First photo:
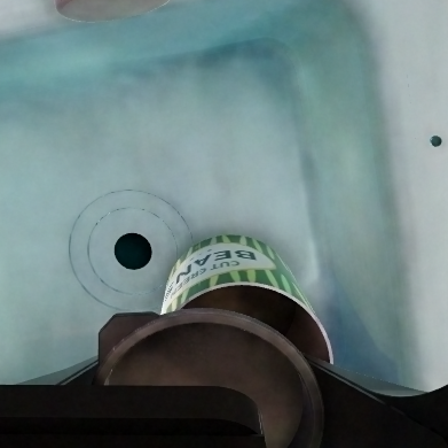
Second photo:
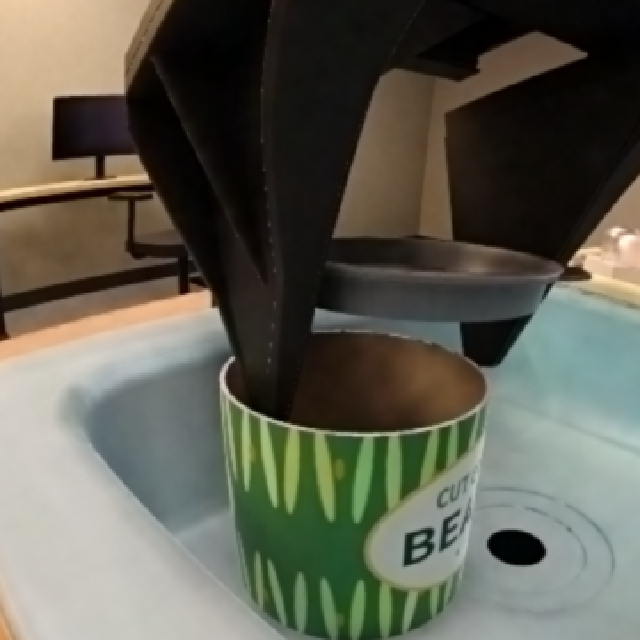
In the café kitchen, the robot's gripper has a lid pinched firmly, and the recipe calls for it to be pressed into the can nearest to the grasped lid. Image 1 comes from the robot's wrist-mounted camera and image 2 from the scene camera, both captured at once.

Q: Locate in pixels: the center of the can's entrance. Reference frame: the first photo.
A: x=242, y=368
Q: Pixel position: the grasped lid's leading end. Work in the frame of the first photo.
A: x=204, y=396
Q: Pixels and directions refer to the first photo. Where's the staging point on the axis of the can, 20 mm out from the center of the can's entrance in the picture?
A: x=248, y=409
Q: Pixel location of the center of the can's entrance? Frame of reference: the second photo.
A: x=356, y=371
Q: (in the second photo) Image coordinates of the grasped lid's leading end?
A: x=413, y=291
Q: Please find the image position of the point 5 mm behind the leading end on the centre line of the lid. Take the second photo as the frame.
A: x=415, y=270
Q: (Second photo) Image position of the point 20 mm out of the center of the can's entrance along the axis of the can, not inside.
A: x=360, y=285
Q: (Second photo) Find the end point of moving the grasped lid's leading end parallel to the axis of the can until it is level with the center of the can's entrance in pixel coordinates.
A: x=407, y=365
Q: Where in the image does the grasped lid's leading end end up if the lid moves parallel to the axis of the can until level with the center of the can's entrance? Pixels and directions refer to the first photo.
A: x=203, y=361
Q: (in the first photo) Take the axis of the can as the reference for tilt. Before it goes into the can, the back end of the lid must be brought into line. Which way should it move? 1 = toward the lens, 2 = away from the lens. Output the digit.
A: 1
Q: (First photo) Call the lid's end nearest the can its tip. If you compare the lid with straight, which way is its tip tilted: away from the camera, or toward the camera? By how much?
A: Toward the camera, 2.9 degrees
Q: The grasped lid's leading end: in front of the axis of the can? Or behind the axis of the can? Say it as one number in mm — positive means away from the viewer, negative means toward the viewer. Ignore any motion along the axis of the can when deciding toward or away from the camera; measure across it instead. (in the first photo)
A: -3.5
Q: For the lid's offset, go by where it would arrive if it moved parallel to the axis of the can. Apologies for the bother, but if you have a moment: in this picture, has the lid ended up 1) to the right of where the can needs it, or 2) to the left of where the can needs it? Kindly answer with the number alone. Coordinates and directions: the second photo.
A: 1
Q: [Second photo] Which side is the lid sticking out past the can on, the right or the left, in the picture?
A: right
